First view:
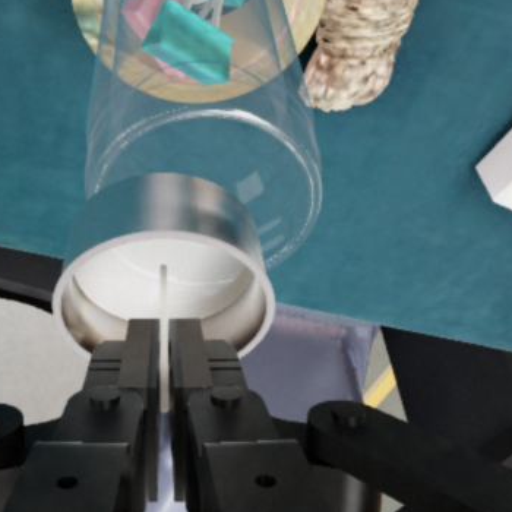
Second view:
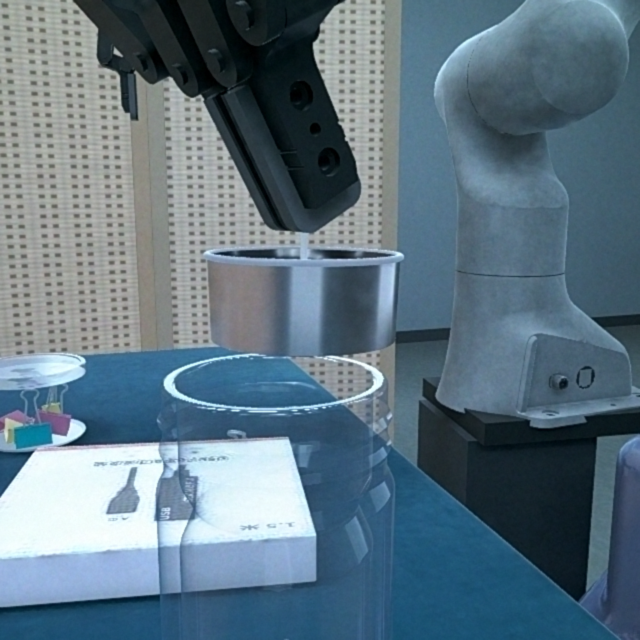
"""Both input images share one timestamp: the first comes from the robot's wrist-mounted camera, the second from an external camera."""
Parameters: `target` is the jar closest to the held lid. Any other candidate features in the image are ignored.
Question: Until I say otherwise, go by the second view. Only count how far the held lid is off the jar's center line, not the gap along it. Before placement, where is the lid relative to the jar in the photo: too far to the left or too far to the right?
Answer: It's too far to the right.
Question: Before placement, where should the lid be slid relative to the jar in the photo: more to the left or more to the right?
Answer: It should be slid more to the left.
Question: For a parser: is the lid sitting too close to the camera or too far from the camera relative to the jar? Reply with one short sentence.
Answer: It is too close to the camera.
